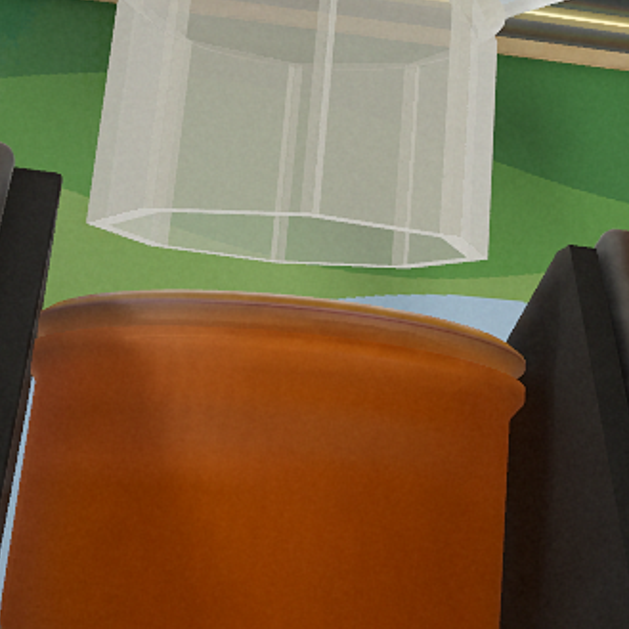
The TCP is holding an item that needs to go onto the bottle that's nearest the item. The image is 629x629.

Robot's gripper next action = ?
Tilt the item's rear end 6 deg away from the camera, pivoting on its leading end. Then slide it straight on.
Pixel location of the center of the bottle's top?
(290, 243)
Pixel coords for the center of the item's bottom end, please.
(280, 341)
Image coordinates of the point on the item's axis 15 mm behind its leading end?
(257, 576)
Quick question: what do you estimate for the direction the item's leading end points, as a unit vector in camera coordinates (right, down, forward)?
[0.07, -0.91, 0.41]
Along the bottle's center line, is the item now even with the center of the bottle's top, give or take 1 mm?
no
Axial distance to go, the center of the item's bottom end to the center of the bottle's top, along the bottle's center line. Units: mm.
7 mm
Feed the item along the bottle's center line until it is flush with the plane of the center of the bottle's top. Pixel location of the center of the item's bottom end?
(290, 244)
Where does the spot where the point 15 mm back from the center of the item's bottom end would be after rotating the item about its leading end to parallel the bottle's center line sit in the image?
(259, 575)
